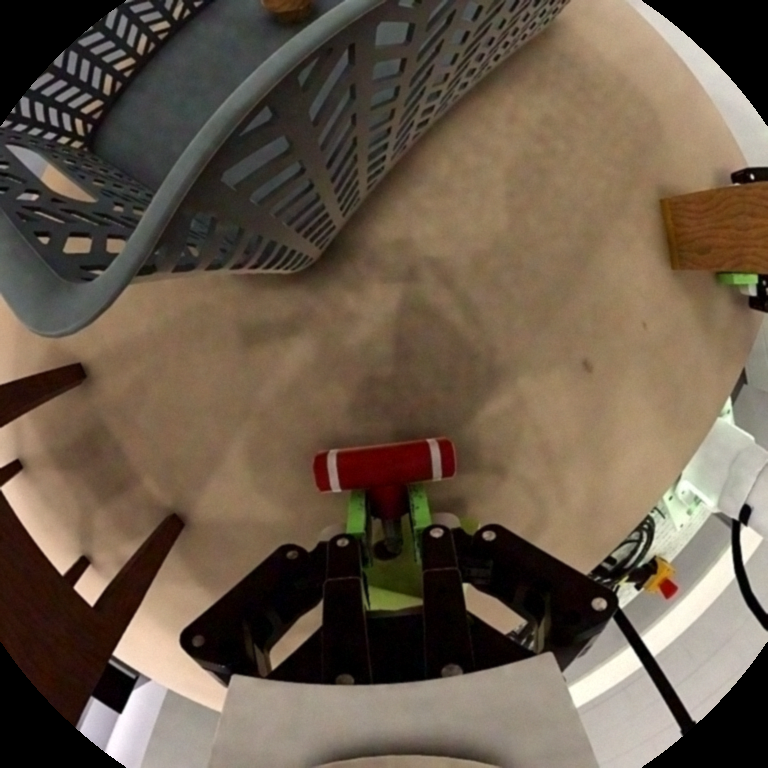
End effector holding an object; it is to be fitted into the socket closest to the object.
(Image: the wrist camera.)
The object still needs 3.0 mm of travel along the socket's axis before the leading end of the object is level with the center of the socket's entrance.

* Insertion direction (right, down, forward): [0.11, 0.96, 0.27]

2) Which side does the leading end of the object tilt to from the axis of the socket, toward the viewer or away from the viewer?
Toward

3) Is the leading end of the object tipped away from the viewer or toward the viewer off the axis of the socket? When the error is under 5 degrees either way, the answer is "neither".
Toward
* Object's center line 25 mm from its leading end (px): (389, 507)
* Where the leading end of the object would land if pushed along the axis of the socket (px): (395, 554)
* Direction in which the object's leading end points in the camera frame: [0.11, 0.99, 0.04]
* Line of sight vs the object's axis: 58 degrees
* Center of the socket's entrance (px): (386, 549)

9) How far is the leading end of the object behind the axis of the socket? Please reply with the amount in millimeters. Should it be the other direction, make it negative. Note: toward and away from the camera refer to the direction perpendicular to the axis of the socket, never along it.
-4.6

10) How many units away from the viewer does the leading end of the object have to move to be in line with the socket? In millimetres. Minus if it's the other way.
4.6
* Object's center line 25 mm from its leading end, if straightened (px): (389, 514)
